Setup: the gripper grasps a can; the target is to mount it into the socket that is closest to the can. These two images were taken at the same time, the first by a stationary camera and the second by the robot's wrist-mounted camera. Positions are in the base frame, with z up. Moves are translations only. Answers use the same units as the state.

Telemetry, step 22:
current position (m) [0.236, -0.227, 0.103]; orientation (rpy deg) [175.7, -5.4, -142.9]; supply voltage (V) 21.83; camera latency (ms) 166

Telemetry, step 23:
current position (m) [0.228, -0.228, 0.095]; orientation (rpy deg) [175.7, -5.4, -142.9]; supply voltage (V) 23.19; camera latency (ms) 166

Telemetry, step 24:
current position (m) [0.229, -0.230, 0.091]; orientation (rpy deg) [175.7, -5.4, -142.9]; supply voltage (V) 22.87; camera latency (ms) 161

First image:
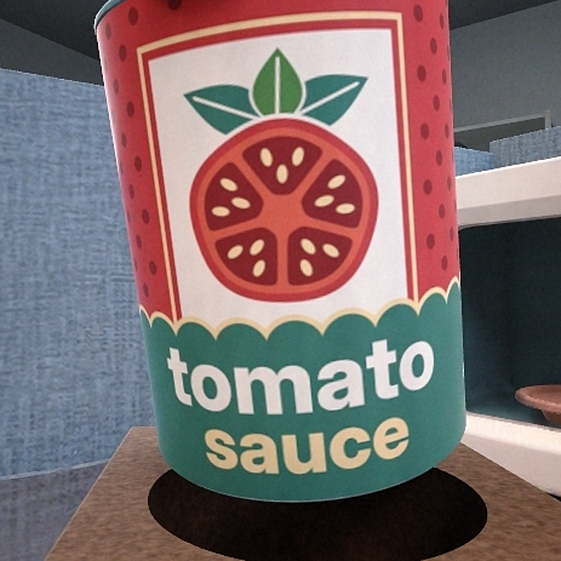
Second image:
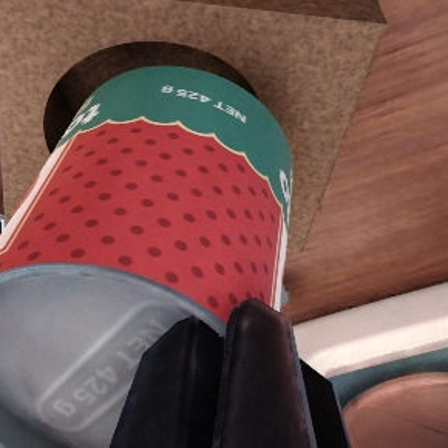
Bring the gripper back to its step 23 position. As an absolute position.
[0.228, -0.228, 0.095]
